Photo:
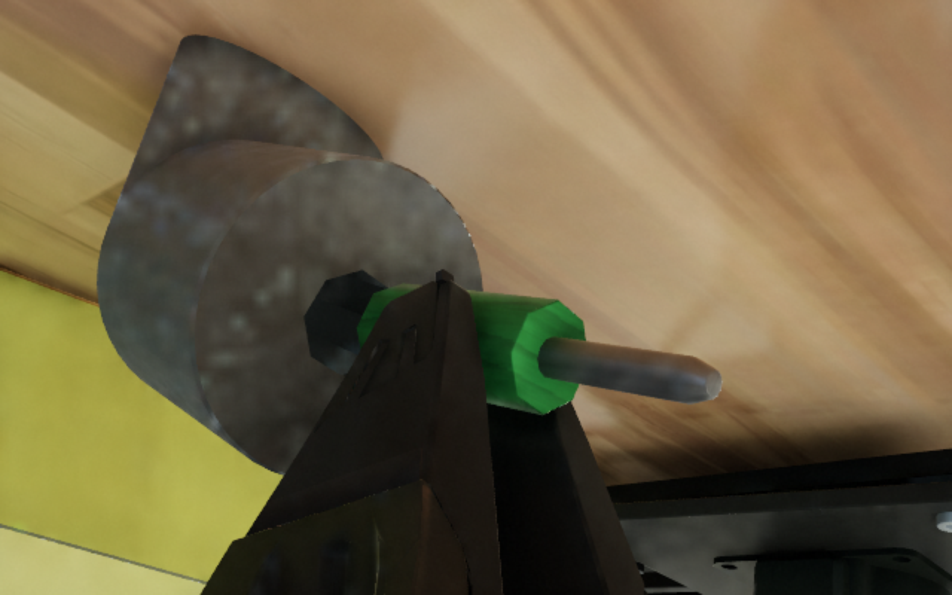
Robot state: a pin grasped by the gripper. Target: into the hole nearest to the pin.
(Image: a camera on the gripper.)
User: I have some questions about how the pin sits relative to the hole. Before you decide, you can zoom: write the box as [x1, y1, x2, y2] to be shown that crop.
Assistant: [130, 55, 670, 595]
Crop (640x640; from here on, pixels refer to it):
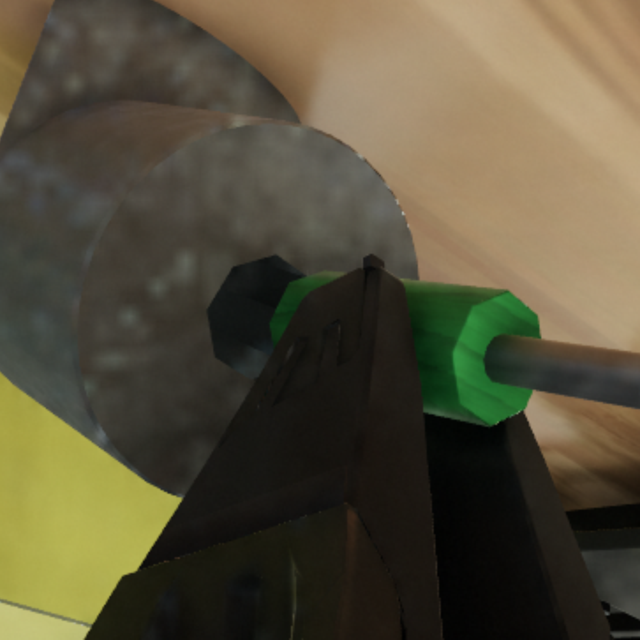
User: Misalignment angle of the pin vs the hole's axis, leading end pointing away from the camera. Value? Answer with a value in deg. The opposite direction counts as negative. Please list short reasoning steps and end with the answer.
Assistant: If it were straight, the pin would be seen about 34° from end-on
It's seen about 39° from end-on
Its tail end leans 39 - 34 = 5° further from the camera, so its leading end points nearer to the camera
So: -5
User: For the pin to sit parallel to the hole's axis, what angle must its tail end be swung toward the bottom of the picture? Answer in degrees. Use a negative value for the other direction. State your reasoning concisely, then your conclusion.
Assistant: Leading end at (315, 328)
30 mm back along its center line: (496, 357)
If it were straight, that would be at (470, 388)
The difference has a component of 38.6 px toward the top of the picture
At about 9.89 px/mm, that's 38.6 / 9.89 = 3.9 mm
Its tail end leans asin(3.9 / 30) = 7° that way, so its leading end points toward the bottom of the picture
So: +7
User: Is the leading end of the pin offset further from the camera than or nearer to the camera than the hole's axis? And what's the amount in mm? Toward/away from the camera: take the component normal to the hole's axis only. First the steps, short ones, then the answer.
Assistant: Leading end at (315, 328), hole at (263, 317)
Gap along the axis ≈ 6.2 mm
Pushed straight in, it lands at (288, 318)
Its miss has a component of 23.9 px further from the camera
Scale that way ≈ 6.93 px/mm
Offset = 23.9 / 6.93 = 3.4 mm
So: 3.4 mm further
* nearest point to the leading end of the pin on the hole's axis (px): (289, 327)
